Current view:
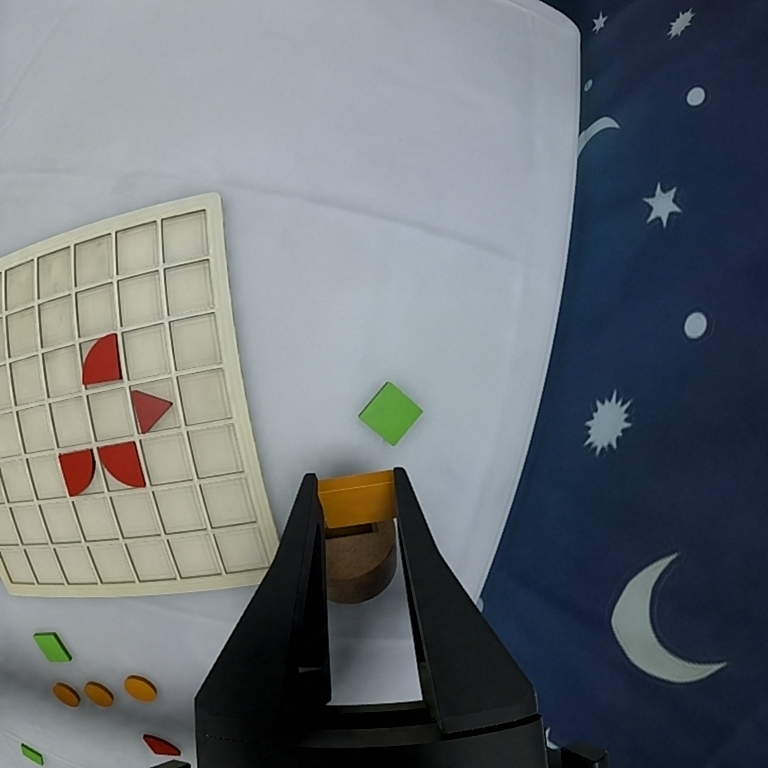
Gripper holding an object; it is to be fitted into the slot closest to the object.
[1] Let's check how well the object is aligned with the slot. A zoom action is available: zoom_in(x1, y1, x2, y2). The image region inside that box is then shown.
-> zoom_in(280, 390, 510, 620)
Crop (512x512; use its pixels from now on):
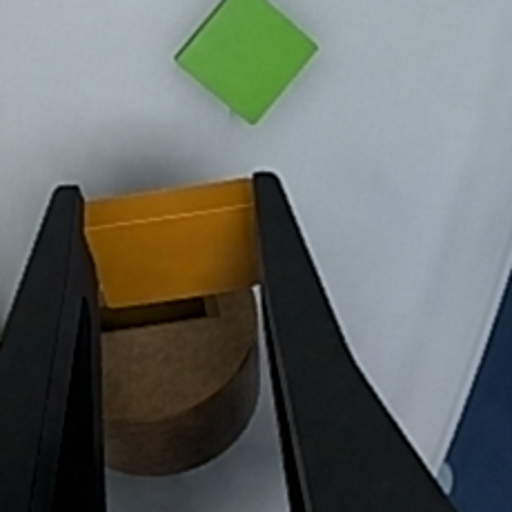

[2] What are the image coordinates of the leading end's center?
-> (183, 285)

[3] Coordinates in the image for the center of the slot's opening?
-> (138, 314)

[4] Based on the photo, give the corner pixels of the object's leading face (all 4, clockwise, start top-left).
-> (105, 283), (256, 260), (262, 285), (108, 309)

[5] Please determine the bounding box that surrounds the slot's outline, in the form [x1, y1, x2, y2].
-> [71, 292, 207, 336]

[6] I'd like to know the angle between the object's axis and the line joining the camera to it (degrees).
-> 28 degrees

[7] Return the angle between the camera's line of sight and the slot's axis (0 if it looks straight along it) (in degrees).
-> 32 degrees

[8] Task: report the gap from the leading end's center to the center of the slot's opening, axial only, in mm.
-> 26.8 mm

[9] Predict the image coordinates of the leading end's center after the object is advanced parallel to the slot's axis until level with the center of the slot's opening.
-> (195, 360)

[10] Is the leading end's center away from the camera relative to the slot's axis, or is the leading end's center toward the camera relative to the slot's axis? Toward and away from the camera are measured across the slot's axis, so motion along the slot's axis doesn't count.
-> toward

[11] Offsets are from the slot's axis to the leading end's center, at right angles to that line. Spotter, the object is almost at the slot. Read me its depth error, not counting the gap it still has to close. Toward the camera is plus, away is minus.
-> +12.6 mm

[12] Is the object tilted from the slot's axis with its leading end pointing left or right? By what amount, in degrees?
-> right, 1 degree

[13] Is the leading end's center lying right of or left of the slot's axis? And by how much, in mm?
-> right, 8.9 mm

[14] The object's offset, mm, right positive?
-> 8.9 mm

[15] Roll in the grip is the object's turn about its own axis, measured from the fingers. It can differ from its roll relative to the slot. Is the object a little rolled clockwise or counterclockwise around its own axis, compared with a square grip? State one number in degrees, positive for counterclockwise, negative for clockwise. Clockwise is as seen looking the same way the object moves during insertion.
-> 5

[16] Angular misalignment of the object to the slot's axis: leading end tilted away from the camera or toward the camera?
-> away

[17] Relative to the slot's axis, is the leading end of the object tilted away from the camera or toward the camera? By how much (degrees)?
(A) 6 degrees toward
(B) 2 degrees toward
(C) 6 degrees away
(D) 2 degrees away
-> C
